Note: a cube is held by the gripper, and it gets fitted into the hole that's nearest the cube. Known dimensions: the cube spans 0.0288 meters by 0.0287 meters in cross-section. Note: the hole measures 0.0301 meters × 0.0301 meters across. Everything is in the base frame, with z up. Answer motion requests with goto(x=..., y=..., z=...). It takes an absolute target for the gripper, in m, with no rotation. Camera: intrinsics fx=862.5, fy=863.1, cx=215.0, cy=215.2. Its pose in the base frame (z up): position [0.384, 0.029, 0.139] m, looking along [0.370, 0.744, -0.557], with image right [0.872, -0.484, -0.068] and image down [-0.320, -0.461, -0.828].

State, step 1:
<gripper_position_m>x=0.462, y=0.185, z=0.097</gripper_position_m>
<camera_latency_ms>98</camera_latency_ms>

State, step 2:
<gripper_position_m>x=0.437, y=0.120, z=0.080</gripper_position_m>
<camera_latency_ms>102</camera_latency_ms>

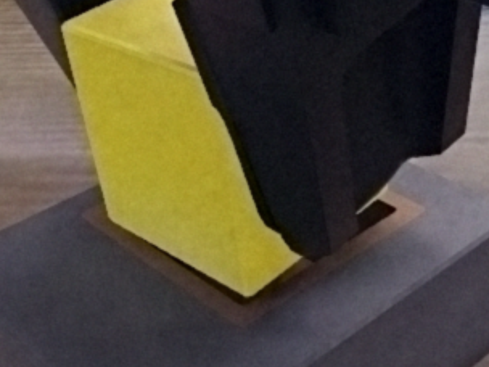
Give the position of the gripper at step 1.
x=0.462, y=0.185, z=0.097
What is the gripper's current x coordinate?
0.437 m
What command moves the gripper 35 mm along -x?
goto(x=0.402, y=0.120, z=0.080)
